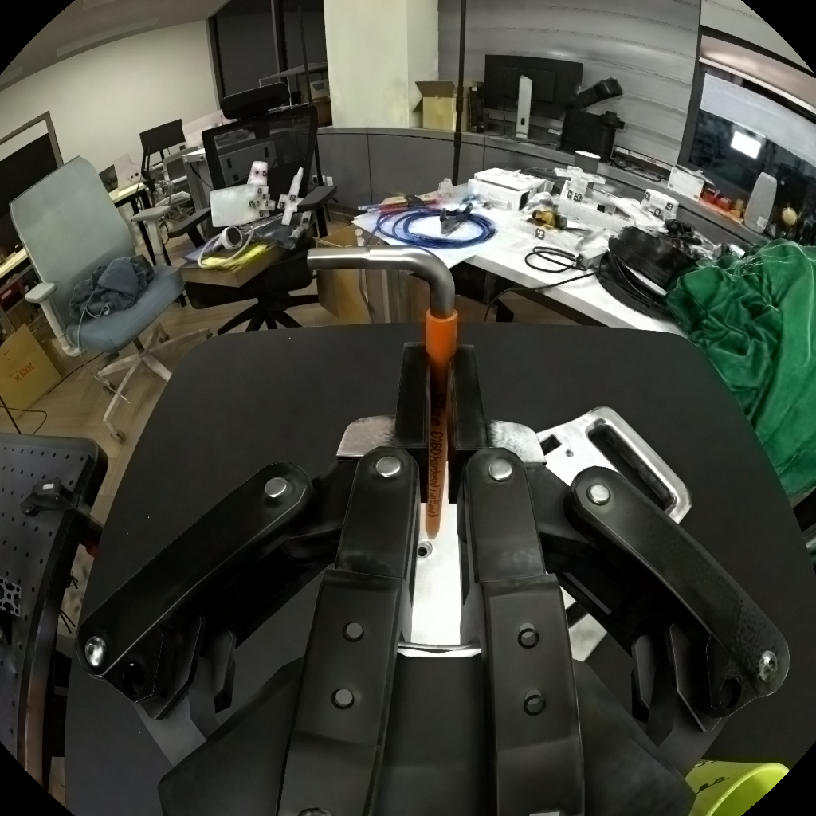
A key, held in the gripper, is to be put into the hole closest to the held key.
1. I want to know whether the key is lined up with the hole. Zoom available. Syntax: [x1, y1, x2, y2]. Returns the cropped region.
[370, 480, 470, 580]
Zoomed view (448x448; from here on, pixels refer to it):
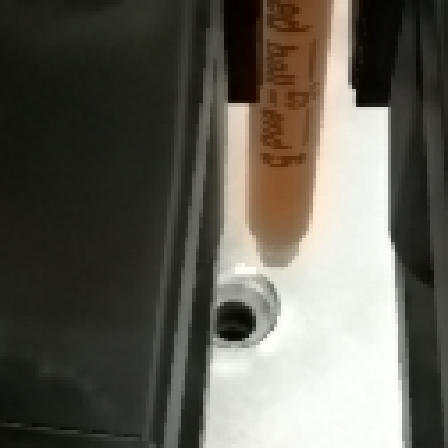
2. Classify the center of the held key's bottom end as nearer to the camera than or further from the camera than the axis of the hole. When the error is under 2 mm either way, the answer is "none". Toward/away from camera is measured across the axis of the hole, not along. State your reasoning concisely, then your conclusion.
Lower end at (276, 253), hole at (234, 307)
Gap along the axis ≈ 35.2 mm
Pushed straight in, it lands at (267, 338)
Its miss has a component of 28.9 px nearer to the camera
Scale that way ≈ 6.48 px/mm
Offset = 28.9 / 6.48 = 4.5 mm
=> nearer
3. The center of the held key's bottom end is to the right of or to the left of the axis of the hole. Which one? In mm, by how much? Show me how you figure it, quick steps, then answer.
Lower end at (276, 253), hole at (234, 307)
Gap along the axis ≈ 35.2 mm
Pushed straight in, it lands at (267, 338)
Its miss has a component of 35.0 px to the right
Scale that way ≈ 6.99 px/mm
Offset = 35.0 / 6.99 = 5.0 mm
=> right, 5.0 mm
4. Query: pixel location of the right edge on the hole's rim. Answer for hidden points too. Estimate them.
(276, 309)
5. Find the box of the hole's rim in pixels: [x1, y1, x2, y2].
[193, 269, 275, 345]
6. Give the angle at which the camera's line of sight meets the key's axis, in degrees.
21°
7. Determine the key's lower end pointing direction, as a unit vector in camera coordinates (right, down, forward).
[0.04, 0.66, 0.75]
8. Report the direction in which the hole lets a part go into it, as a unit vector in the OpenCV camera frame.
[0.02, 0.66, 0.75]
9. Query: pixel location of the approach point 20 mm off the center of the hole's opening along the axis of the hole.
(236, 259)
